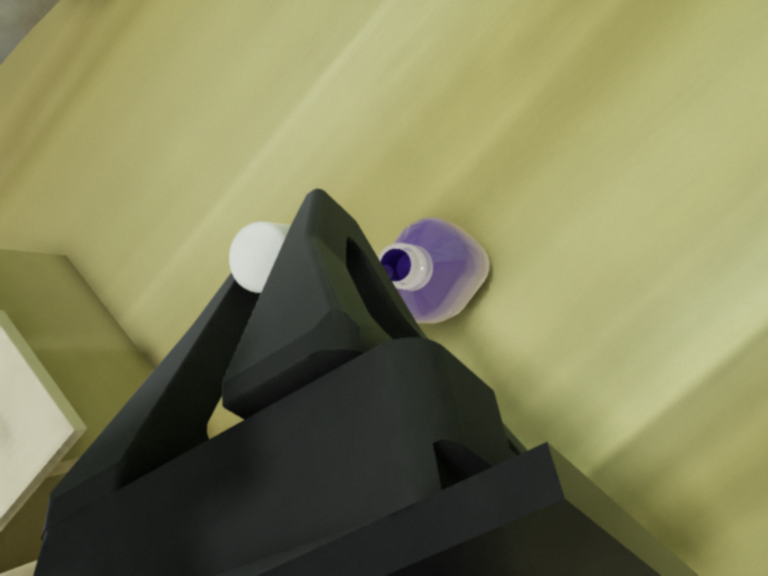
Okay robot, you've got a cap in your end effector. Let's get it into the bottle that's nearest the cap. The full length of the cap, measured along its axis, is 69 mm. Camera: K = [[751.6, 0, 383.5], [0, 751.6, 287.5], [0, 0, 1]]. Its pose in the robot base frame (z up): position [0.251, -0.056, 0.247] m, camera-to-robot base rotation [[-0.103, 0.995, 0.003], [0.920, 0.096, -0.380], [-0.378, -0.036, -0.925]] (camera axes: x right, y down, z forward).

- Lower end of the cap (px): (388, 272)
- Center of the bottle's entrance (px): (395, 264)
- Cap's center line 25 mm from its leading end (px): (350, 268)
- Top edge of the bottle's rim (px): (397, 248)
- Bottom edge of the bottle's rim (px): (392, 280)
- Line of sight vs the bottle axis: 21.7°
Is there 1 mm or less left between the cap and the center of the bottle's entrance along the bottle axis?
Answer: Yes
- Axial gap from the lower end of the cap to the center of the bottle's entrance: 0.5 mm
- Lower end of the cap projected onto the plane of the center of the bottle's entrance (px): (389, 272)
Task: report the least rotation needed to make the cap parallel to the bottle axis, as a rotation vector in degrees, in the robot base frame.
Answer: [0, -1, 0]
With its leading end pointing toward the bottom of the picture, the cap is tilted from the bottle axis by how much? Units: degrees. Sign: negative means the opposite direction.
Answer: -0.6
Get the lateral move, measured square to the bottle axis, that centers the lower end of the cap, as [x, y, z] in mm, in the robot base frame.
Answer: [-2.4, 1.6, 0.0]
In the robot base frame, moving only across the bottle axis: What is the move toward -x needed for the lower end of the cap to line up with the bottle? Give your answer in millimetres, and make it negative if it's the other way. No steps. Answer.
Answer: +2.4
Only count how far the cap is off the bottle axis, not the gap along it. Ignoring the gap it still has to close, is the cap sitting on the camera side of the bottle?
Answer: No
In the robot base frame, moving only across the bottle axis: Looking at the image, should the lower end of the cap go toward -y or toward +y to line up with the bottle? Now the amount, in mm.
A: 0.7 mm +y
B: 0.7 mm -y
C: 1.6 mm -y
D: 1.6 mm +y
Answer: D
